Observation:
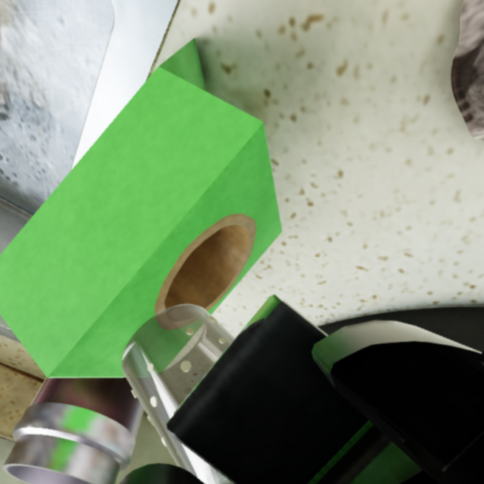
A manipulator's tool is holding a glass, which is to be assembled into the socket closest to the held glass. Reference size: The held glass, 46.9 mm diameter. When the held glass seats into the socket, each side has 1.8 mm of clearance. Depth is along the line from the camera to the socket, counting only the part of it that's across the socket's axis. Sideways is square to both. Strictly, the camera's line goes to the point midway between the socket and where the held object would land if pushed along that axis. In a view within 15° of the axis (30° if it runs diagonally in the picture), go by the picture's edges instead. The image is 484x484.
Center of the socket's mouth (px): (209,276)
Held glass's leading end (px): (166,342)
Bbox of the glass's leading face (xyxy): [120, 302, 206, 378]
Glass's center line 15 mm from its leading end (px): (186,366)
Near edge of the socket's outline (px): (193,250)
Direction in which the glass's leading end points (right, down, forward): [-0.60, -0.59, 0.53]
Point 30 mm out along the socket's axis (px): (263,320)
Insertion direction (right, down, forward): [-0.71, -0.61, 0.36]
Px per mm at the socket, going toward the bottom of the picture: 2.3
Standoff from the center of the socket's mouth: 4.3 mm
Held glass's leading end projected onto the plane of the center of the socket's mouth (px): (160,335)
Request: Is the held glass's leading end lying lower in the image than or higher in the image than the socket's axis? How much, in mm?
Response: Lower, 33.2 mm
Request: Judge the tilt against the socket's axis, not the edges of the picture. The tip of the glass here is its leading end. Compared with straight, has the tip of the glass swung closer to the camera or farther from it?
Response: farther
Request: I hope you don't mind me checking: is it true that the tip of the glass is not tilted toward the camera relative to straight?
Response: Yes
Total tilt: 11°
